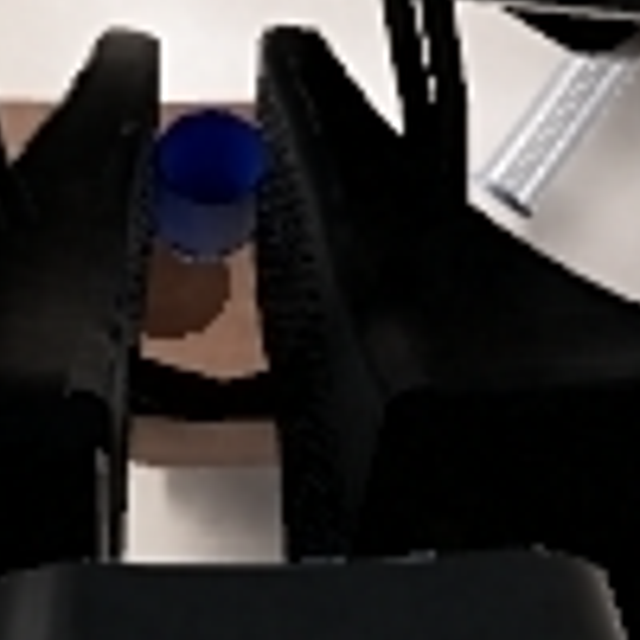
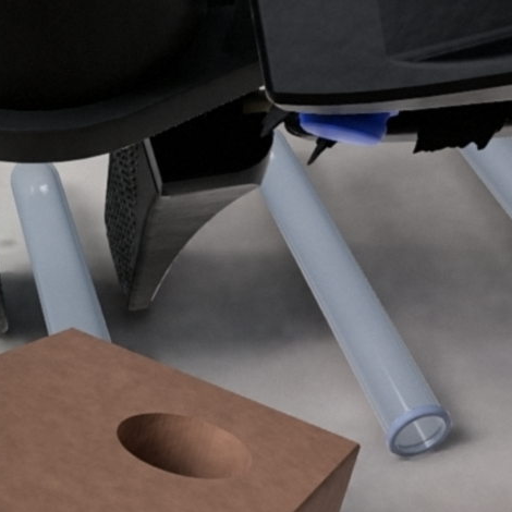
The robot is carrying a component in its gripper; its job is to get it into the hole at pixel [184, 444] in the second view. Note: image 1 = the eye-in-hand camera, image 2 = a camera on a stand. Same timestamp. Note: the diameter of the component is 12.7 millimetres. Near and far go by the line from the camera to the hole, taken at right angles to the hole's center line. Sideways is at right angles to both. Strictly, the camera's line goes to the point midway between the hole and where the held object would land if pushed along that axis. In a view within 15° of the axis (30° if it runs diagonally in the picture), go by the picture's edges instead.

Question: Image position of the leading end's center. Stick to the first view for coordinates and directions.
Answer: [204, 224]
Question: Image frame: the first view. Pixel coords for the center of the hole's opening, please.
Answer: [171, 283]
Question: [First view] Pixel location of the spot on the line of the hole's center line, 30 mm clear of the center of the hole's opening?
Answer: [121, 215]
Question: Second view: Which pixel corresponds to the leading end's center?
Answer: [339, 136]
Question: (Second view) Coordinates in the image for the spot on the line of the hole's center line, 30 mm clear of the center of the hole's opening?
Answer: [243, 216]
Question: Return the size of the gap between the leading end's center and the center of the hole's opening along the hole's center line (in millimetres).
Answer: 40 mm
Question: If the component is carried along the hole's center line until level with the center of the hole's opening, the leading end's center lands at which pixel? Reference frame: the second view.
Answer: [256, 428]
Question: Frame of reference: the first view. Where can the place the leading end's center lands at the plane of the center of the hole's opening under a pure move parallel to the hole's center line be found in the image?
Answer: [257, 316]
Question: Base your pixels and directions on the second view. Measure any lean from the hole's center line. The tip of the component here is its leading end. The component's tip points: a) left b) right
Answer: b
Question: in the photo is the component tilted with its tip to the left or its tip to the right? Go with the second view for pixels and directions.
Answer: right
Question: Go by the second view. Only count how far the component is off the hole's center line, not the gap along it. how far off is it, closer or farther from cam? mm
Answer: farther, 11 mm
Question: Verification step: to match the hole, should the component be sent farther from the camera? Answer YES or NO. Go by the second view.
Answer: NO
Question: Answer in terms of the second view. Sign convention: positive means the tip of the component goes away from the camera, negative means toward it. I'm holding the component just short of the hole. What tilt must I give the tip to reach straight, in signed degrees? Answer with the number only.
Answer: 14
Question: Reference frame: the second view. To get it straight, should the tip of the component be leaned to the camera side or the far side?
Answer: Lean it 14° to the far side.
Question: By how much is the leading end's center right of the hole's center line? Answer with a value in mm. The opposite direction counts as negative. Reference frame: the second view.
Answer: +9
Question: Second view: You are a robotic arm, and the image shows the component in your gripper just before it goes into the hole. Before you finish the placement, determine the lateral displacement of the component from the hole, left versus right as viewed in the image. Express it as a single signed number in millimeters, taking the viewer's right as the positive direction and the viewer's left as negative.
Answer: +9 mm
